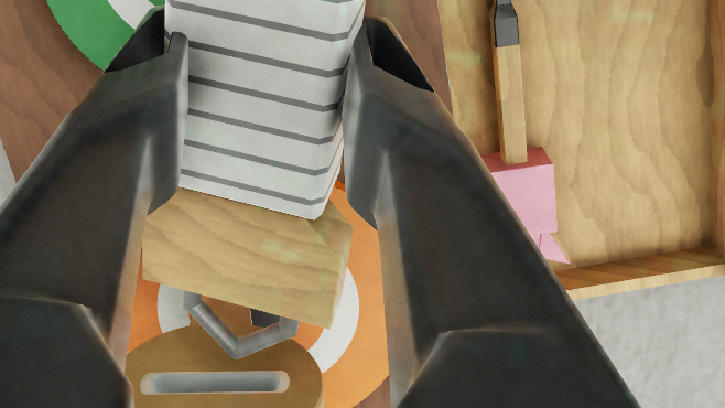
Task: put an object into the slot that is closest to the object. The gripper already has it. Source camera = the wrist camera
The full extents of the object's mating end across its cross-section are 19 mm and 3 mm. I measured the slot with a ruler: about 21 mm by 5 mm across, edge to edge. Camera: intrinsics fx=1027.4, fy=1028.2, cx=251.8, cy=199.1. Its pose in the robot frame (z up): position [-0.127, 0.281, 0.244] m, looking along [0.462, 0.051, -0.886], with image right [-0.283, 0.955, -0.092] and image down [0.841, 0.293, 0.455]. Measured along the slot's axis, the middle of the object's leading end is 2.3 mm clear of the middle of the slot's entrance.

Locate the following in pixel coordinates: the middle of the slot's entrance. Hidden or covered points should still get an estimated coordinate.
(214, 382)
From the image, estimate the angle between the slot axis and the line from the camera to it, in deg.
53.0
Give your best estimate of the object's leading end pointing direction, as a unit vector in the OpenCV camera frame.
[-0.07, 0.77, 0.63]
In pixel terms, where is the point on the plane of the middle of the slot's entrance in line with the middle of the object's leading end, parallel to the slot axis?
(236, 367)
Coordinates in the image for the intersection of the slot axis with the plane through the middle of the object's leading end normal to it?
(214, 370)
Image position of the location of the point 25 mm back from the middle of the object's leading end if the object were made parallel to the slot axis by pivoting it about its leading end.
(229, 221)
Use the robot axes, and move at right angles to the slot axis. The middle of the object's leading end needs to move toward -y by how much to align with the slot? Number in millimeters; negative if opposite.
3
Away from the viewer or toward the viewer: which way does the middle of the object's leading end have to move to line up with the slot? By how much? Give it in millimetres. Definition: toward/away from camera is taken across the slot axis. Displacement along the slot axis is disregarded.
4 mm toward
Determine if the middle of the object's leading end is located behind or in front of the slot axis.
behind
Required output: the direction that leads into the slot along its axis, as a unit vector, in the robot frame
[0.95, 0.32, 0.00]
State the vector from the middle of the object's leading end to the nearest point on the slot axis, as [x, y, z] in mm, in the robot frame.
[1.0, -3.0, 4.3]
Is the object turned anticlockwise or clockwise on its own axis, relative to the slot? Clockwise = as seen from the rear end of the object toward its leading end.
clockwise
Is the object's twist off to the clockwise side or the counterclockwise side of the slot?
clockwise
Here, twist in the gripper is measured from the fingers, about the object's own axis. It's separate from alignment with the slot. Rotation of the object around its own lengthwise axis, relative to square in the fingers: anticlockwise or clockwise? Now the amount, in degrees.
15.9 degrees clockwise
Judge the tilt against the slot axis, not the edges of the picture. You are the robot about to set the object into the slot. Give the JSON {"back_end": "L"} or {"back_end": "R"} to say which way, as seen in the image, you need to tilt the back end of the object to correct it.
{"back_end": "L"}
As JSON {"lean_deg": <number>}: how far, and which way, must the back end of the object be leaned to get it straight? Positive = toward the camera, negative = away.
{"lean_deg": -12.6}
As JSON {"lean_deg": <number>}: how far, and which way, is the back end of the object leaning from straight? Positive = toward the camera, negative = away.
{"lean_deg": 12.6}
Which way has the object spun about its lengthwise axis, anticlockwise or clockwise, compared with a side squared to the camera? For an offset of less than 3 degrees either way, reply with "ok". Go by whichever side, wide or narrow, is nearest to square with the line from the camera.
clockwise
